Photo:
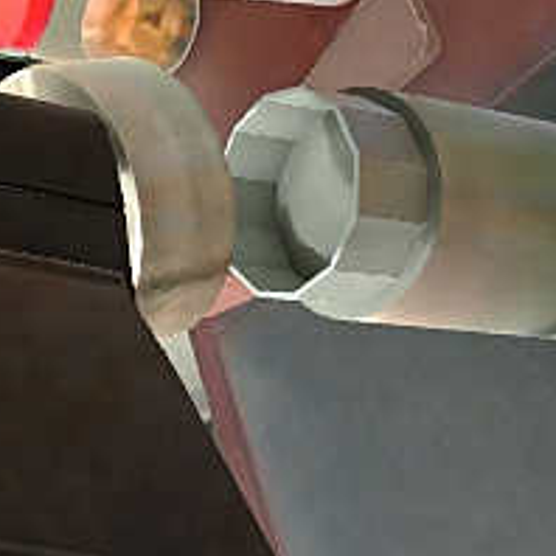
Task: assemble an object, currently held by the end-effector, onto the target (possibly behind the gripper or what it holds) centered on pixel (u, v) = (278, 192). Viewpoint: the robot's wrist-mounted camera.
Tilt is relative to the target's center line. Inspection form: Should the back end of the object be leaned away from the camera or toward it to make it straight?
The back end should be leaned 13° away from the camera.
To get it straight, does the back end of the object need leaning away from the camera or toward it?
Away from the camera
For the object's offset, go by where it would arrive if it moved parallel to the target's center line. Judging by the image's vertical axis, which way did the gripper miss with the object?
Down
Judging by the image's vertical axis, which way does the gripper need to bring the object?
Up
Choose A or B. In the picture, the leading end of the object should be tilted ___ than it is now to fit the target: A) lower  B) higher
A
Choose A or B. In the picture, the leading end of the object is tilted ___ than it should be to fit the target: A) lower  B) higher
B
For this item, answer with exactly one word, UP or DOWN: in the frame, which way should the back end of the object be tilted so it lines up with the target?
UP
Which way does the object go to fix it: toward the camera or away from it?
Away from the camera, 18.5 mm.
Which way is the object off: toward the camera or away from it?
Toward the camera, 18.5 mm.
